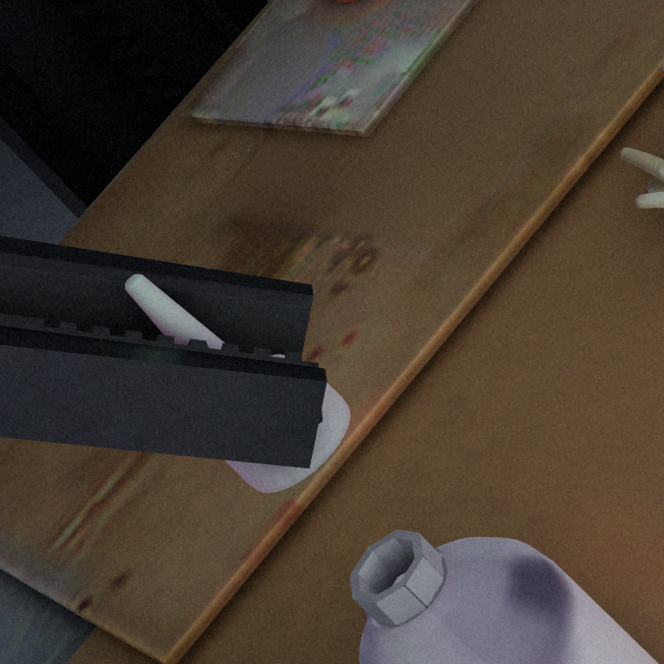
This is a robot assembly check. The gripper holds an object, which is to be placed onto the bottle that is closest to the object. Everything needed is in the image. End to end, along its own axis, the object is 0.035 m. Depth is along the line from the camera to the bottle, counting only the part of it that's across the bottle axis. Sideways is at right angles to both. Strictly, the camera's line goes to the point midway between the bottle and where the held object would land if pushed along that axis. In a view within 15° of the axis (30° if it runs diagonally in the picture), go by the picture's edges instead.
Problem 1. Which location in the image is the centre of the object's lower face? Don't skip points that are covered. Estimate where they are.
(303, 447)
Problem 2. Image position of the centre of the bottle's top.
(385, 565)
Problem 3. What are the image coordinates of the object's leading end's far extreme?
(280, 424)
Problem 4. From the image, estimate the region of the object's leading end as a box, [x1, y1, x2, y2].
[253, 399, 353, 498]
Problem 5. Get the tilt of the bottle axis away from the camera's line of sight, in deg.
56
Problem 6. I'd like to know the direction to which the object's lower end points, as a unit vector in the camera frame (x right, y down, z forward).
[0.56, 0.61, 0.57]
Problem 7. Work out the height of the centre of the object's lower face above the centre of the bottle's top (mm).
22.8
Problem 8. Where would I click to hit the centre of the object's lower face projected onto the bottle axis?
(285, 463)
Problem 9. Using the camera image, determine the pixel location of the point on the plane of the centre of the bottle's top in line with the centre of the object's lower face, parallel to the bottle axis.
(402, 550)
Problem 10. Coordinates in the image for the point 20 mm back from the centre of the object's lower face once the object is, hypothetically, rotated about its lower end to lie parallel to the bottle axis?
(209, 350)
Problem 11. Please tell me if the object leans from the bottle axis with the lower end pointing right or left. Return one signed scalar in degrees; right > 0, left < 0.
1
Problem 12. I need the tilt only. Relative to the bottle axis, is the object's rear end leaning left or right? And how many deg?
1° left
